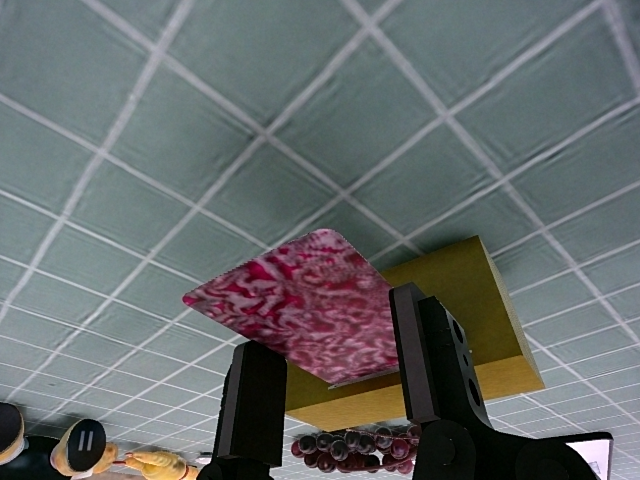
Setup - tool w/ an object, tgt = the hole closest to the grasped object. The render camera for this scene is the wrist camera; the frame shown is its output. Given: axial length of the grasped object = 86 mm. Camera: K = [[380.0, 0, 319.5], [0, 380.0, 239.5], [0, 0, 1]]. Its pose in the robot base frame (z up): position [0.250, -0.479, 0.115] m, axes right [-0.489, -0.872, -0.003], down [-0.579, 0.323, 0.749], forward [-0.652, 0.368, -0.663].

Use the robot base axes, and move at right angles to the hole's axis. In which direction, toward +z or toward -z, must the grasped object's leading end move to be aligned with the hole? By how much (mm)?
0.6 mm -z

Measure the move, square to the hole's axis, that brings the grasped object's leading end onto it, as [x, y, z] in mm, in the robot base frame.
[0.0, -0.4, -0.6]

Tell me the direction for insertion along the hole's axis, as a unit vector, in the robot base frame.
[-1.00, -0.10, 0.00]
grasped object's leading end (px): (390, 369)
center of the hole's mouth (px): (393, 368)
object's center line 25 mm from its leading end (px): (359, 346)
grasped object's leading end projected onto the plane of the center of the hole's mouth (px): (392, 370)
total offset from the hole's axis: 0.7 mm
